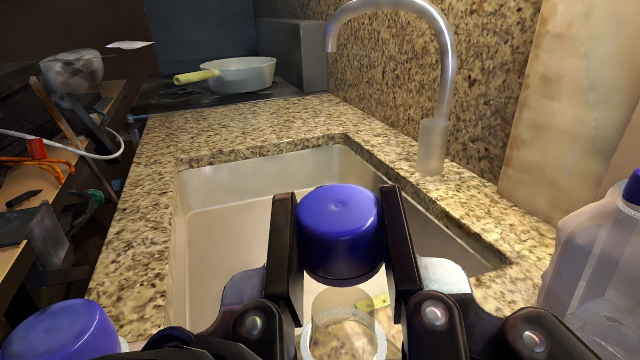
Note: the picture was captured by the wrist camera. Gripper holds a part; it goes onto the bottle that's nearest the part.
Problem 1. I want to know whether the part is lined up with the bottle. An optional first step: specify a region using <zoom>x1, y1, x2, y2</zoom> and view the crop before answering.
<zoom>230, 150, 440, 360</zoom>
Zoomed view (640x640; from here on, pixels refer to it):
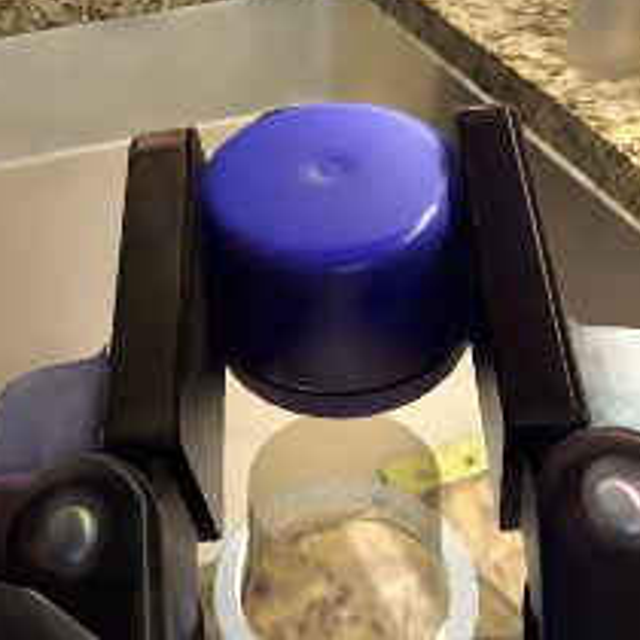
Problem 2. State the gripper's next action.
Tilt the part's top 4° right and 6° to the far side, pivoting on its bottom. Shift the part 5.7 mm to the near side. Then push it straight on.
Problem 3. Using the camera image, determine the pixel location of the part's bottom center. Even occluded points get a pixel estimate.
(343, 319)
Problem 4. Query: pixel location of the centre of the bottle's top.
(344, 478)
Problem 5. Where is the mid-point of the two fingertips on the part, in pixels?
(331, 164)
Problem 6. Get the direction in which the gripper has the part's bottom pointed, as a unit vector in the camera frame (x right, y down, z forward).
[0.10, 0.84, 0.54]
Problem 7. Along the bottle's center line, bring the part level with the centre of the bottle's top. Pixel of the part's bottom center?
(344, 442)
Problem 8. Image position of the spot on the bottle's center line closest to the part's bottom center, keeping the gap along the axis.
(342, 353)
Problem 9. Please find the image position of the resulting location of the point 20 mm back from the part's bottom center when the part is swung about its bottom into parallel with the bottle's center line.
(341, 170)
